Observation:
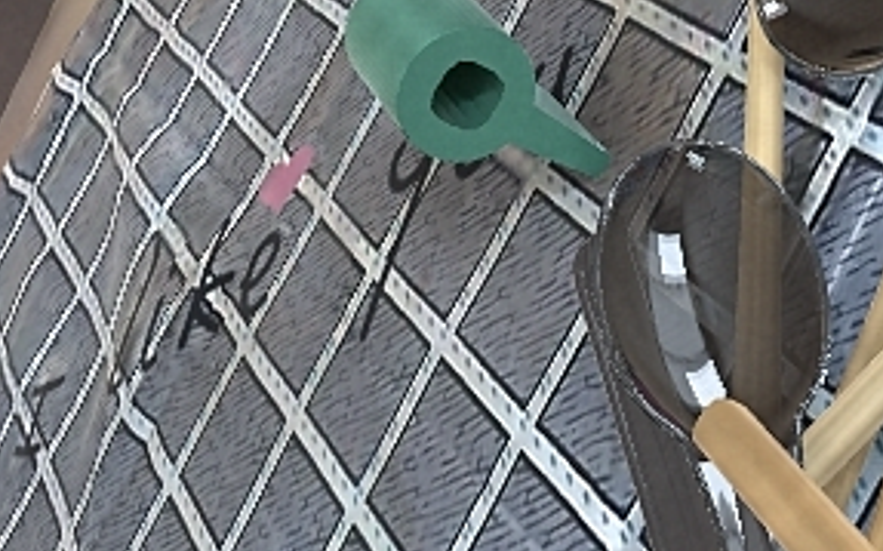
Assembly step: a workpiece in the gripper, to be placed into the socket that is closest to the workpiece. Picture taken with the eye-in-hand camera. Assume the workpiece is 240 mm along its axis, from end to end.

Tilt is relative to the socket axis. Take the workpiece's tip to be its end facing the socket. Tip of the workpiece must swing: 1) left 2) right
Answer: 1
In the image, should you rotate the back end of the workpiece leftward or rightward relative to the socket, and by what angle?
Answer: Rightward, 2°
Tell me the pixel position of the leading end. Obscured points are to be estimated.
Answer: [718, 422]
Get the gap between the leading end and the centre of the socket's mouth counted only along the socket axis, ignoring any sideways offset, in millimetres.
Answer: 121
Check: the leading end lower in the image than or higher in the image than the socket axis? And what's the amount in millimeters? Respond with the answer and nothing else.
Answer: 2 mm higher
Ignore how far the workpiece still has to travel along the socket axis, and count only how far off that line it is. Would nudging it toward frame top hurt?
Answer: Yes
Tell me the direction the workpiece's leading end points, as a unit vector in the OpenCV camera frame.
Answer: [-0.43, -0.33, 0.84]
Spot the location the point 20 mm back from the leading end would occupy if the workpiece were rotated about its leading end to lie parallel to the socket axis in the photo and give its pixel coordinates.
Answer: [789, 507]
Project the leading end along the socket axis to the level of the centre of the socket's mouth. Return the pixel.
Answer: [439, 90]
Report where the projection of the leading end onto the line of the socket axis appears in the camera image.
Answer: [755, 426]
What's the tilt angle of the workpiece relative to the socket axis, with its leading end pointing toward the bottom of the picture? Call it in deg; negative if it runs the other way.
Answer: +4
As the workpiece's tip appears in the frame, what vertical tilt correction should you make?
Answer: Tip tilted up
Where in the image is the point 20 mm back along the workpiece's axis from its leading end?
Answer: [784, 498]
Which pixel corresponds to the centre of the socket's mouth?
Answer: [467, 96]
